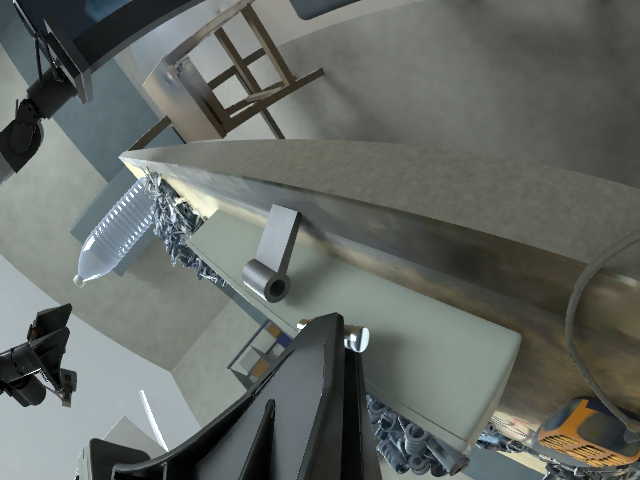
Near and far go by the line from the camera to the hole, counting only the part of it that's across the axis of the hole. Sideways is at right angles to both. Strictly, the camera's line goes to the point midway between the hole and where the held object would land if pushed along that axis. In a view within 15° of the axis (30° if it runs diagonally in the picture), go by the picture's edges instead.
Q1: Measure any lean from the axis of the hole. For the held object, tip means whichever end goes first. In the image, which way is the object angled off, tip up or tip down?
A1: Tip down

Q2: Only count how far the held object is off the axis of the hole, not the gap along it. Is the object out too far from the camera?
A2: No

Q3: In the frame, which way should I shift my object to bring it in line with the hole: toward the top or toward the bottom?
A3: top
